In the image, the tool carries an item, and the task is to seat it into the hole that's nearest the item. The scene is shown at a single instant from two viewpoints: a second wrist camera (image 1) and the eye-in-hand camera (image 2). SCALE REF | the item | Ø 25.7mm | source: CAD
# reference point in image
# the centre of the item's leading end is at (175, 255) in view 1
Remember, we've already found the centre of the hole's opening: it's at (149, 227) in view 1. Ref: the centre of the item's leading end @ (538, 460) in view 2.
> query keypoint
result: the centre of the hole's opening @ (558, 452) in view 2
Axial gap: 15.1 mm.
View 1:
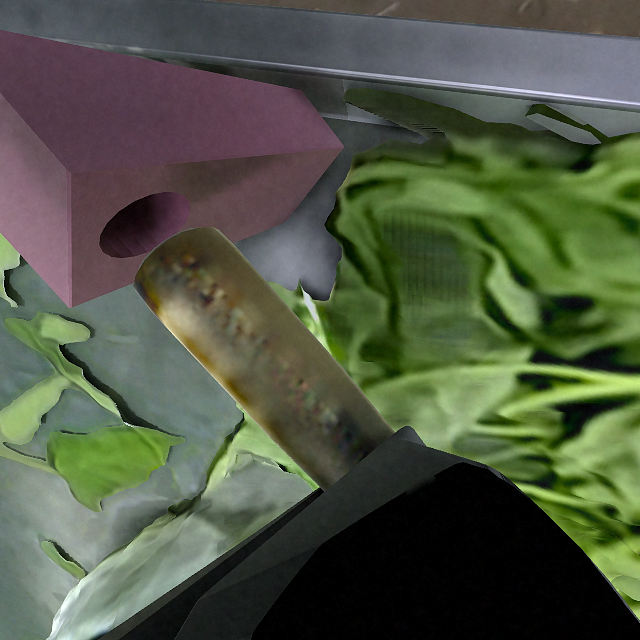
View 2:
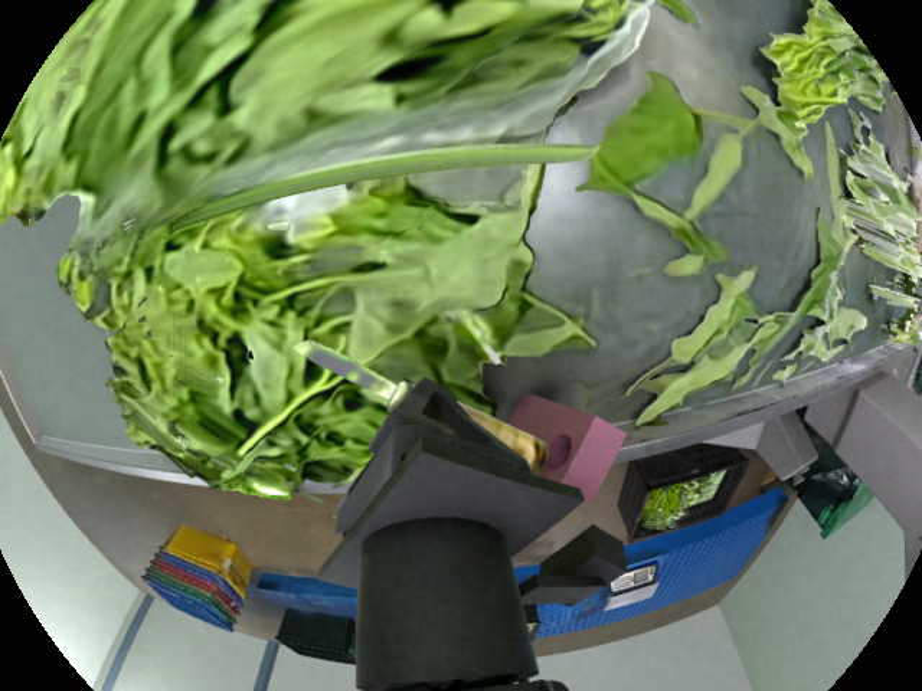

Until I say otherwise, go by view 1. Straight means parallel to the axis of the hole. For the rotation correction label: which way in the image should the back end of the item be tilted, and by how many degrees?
Left, 1.6°
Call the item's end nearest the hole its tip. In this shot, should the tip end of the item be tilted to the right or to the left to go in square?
It should be tilted to the right.
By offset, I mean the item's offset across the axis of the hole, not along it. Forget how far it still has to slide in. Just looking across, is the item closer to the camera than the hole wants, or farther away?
closer
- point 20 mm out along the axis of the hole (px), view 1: (195, 281)
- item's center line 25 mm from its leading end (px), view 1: (242, 329)
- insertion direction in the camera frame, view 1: [-0.63, -0.77, -0.08]
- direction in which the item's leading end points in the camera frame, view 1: [-0.65, -0.75, -0.09]
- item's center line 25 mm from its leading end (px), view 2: (507, 446)
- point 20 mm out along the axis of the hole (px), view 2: (535, 441)
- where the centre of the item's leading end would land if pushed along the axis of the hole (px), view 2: (555, 467)
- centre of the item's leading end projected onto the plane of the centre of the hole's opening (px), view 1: (133, 207)
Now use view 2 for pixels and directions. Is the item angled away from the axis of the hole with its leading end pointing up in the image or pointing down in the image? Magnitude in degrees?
0.7° up
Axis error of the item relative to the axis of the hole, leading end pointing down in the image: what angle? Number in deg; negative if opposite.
-0.7
